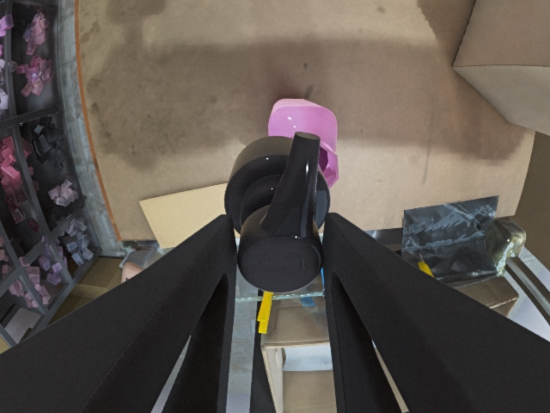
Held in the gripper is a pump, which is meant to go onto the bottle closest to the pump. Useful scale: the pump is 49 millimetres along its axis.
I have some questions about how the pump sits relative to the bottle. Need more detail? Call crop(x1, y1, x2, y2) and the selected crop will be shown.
crop(120, 40, 370, 290)
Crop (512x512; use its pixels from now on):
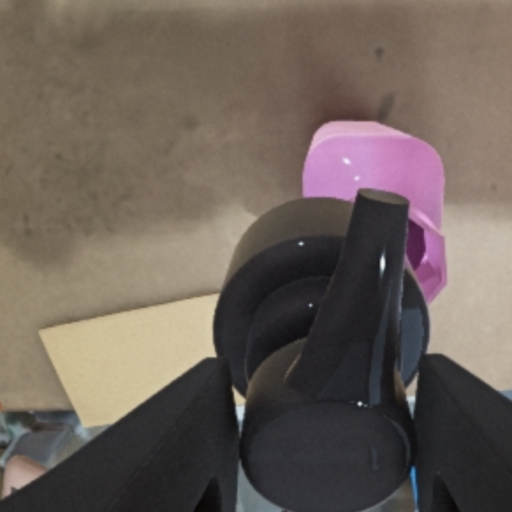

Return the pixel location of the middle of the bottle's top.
[387, 268]

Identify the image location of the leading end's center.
[319, 284]

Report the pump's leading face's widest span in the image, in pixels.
181

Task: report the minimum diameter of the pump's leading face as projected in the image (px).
163

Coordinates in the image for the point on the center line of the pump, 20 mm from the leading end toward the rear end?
[322, 337]

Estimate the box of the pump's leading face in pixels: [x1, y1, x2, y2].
[228, 197, 408, 360]

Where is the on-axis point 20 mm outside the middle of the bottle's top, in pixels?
[399, 301]

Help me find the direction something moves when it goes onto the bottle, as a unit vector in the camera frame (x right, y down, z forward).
[0.00, -0.45, 0.89]

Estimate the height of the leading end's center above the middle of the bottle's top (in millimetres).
19.8

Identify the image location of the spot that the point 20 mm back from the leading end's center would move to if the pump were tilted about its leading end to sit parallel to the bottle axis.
[319, 328]

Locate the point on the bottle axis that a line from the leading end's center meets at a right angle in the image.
[399, 300]

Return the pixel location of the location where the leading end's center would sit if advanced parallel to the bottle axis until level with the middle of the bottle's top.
[318, 254]

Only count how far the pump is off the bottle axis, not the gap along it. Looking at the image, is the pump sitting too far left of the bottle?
Yes

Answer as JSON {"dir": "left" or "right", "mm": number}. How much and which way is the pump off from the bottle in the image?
{"dir": "left", "mm": 14.9}

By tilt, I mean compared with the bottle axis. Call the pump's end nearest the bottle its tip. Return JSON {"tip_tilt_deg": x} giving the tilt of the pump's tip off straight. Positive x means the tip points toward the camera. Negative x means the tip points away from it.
{"tip_tilt_deg": 5}

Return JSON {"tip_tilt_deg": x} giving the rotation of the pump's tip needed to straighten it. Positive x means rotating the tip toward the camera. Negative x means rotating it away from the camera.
{"tip_tilt_deg": -5}

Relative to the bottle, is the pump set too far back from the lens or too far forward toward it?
Too far forward toward the lens, 6.5 mm.

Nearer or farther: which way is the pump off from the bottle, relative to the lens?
Nearer
